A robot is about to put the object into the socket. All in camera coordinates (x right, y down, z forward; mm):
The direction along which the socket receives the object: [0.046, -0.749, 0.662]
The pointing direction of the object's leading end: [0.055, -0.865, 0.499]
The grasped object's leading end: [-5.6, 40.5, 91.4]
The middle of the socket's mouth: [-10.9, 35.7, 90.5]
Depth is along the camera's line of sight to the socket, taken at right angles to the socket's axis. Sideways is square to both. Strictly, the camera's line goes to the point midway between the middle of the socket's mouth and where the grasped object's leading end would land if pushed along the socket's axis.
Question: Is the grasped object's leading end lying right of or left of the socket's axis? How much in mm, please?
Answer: right, 5.8 mm

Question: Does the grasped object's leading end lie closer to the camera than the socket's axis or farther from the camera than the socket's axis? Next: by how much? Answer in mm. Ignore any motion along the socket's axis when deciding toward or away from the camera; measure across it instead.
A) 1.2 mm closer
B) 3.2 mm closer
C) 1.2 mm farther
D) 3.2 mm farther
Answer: D

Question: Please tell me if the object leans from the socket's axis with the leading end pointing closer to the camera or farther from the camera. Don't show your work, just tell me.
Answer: closer
